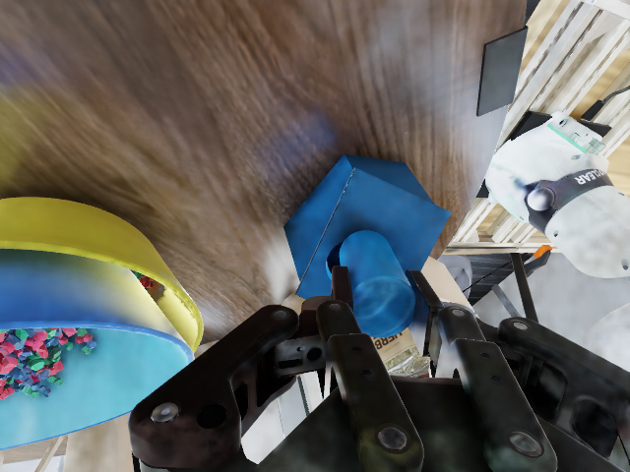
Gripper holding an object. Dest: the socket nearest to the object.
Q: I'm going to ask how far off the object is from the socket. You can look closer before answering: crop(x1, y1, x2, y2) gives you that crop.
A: crop(300, 170, 450, 320)
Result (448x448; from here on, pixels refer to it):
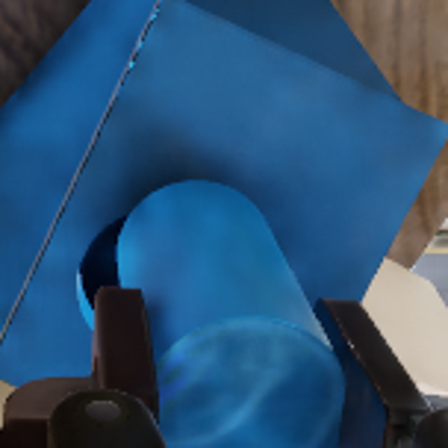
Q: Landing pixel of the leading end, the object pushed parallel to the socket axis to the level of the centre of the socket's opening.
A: [191, 247]
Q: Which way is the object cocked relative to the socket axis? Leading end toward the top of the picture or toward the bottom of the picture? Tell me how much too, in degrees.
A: Up, 11°
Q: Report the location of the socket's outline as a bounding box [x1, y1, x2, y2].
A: [77, 209, 234, 362]
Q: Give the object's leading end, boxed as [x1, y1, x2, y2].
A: [116, 179, 270, 322]
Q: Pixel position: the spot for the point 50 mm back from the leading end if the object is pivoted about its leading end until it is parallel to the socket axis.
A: [219, 318]
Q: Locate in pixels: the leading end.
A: [193, 252]
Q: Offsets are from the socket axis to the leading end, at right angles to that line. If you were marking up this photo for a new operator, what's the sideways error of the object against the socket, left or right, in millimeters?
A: Right, 7 mm
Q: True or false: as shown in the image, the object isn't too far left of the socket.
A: True
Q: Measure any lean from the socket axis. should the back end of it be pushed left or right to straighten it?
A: left
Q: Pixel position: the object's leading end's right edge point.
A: [270, 251]
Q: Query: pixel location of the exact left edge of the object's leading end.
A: [116, 252]
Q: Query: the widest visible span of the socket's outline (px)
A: 157 px
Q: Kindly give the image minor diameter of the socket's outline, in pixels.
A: 152 px
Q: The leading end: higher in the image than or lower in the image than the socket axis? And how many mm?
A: Higher, 8 mm
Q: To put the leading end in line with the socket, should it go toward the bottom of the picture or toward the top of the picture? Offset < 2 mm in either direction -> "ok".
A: Down
